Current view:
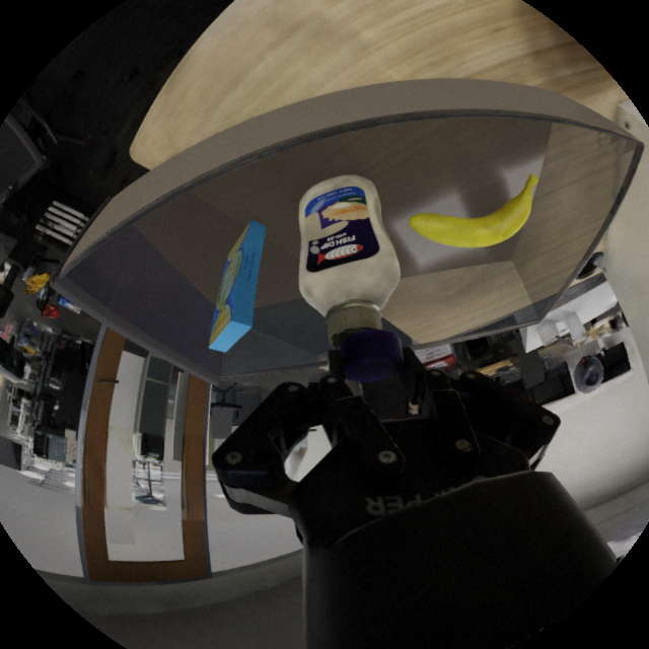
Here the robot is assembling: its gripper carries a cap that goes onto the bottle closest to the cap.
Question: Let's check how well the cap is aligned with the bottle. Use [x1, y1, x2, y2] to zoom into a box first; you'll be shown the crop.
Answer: [270, 280, 400, 410]
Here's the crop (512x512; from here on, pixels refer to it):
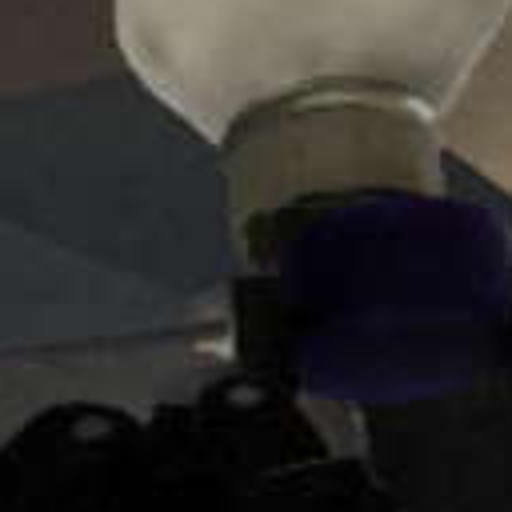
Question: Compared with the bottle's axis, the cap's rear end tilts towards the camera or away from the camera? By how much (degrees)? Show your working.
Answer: Leading end at [392, 259]
10 mm back along its center line: [399, 315]
If it were straight, that would be at [400, 317]
The difference has a component of 1.4 px towards the camera
At about 2.14 px/mm, that's 1.4 / 2.14 = 0.7 mm
Its rear end leans asin(0.7 / 10) = 4° that way, so its leading end points away from the camera
Answer: towards, 4°
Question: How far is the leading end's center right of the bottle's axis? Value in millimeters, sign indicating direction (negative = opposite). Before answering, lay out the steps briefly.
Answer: Leading end at [392, 259], bottle at [342, 238]
Gap along the axis ≈ 4.9 mm
Pushed straight on, it lands at [388, 233]
Its miss has a component of 46.1 px right
Scale that way ≈ 6.05 px/mm
Offset = 46.1 / 6.05 = 7.6 mm
Answer: 7.6
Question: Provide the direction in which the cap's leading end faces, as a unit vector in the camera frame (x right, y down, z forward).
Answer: [-0.04, -0.85, 0.53]
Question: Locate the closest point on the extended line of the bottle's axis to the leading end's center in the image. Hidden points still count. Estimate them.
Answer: [346, 265]
